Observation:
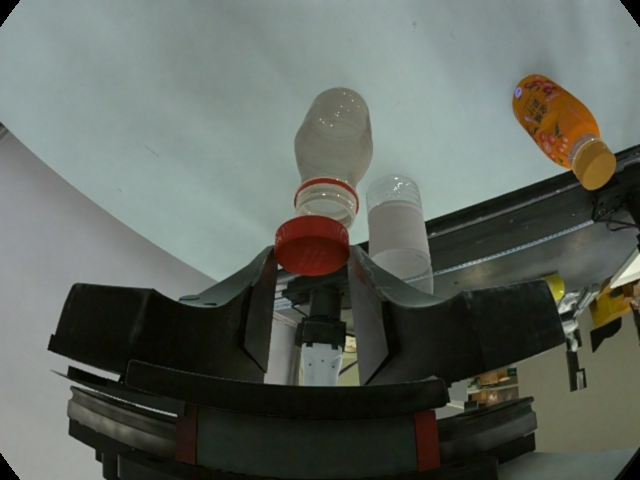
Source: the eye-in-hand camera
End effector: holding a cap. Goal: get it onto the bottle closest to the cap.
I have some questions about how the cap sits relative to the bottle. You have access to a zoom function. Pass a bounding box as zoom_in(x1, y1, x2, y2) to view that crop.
zoom_in(250, 170, 370, 290)
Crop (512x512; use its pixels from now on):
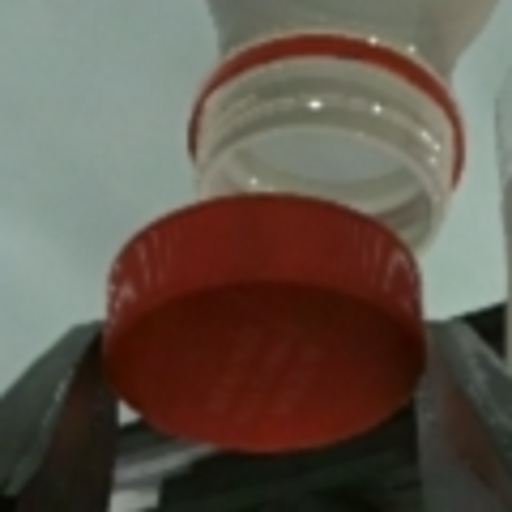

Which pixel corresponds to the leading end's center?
(264, 297)

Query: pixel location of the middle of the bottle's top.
(318, 213)

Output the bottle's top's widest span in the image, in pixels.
248

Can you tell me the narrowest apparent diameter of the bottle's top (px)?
159

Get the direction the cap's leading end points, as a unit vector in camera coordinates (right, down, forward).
[-0.03, -0.81, 0.59]

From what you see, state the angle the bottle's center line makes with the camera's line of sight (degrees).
50

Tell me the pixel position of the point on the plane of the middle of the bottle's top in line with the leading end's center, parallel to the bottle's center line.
(279, 193)

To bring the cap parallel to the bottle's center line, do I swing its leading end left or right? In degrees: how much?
7° right

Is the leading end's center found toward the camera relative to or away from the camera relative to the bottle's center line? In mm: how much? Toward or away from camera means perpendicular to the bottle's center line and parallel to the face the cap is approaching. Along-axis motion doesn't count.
3.1 mm toward

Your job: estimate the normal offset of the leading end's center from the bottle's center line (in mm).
6.5
